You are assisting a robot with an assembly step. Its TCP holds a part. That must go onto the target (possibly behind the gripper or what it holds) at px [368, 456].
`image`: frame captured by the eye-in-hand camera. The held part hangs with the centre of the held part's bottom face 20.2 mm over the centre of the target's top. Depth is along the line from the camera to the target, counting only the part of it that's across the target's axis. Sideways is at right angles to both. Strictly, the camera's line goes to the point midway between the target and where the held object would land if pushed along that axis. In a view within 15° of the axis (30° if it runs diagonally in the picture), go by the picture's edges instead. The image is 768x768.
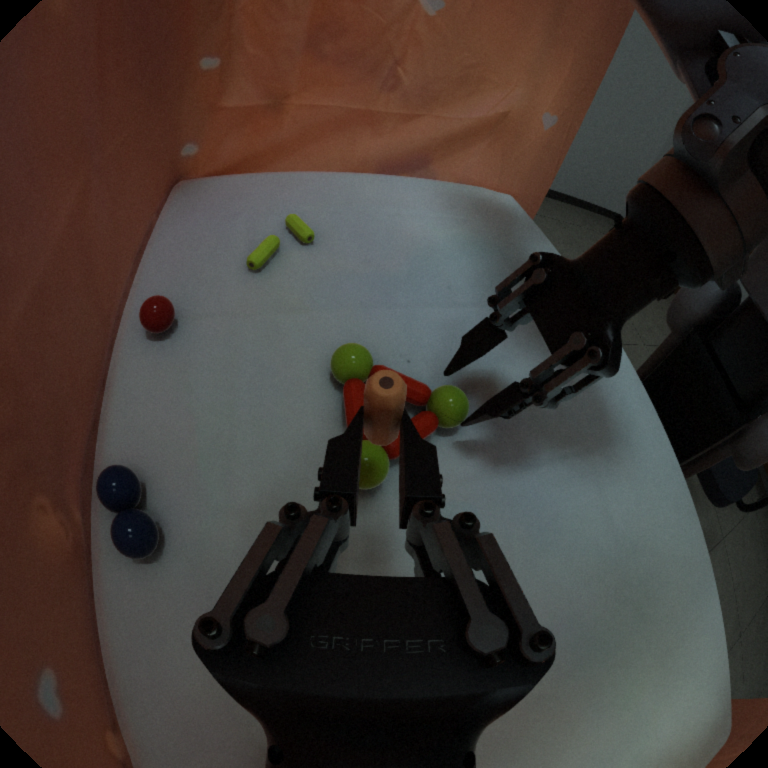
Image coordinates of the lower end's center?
(379, 452)
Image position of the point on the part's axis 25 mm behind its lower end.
(380, 435)
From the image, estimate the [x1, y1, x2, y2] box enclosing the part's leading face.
[354, 430, 403, 475]
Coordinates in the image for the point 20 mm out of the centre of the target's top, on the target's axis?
(373, 444)
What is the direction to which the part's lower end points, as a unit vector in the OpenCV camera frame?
[-0.05, 0.53, 0.84]
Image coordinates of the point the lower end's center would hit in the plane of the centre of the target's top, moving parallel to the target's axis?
(373, 463)
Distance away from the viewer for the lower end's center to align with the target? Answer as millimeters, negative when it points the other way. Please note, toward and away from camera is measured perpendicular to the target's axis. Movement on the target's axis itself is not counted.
3
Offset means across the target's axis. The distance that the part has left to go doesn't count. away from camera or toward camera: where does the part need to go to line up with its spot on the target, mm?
away from camera, 3 mm
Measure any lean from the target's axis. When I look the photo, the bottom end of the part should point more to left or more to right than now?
left
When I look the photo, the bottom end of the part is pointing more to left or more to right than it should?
right
